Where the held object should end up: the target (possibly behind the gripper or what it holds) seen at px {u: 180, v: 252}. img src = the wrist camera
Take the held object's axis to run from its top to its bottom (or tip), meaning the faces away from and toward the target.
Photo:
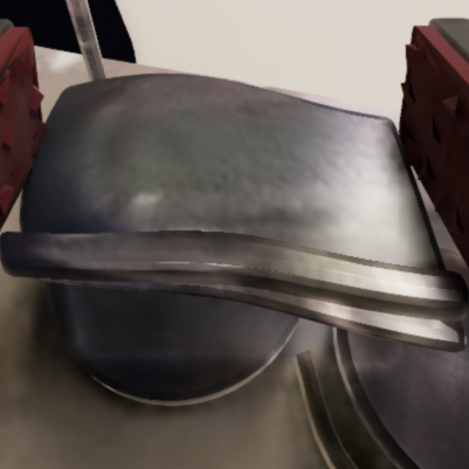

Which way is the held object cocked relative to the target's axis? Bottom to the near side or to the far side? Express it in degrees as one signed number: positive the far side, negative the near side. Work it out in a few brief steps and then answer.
If it were straight, the held object would be seen about 24° from end-on
It's seen about 36° from end-on
Its top leans 36 - 24 = 12° to the far side, so its bottom points to the near side
Answer: -12

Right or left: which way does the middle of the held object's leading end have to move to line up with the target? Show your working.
Bottom at (231, 182), target at (180, 252)
Gap along the axis ≈ 26.1 mm
Pushed straight on, it lands at (230, 252)
Its miss has a component of 50.3 px right
Scale that way ≈ 6.39 px/mm
Offset = 50.3 / 6.39 = 7.9 mm
Answer: left

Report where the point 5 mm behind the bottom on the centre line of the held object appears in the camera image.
(231, 156)

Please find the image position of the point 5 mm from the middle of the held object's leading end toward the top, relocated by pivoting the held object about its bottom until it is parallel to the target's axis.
(231, 163)
